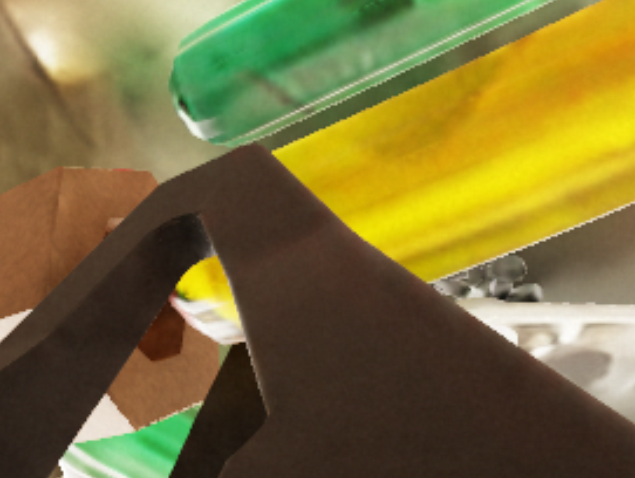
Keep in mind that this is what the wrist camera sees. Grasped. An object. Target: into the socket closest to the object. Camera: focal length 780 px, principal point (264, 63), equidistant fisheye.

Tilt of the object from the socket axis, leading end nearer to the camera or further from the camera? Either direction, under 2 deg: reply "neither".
neither

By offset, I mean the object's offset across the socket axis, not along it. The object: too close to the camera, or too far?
Too close

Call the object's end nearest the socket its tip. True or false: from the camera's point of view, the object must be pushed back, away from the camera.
True
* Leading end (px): (184, 278)
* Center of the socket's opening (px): (144, 288)
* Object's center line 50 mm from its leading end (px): (561, 132)
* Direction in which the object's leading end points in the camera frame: [-0.84, 0.40, 0.37]
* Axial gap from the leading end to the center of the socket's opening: 11 mm
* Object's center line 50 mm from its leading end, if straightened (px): (561, 130)
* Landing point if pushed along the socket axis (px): (121, 300)
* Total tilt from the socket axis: 0.8 deg
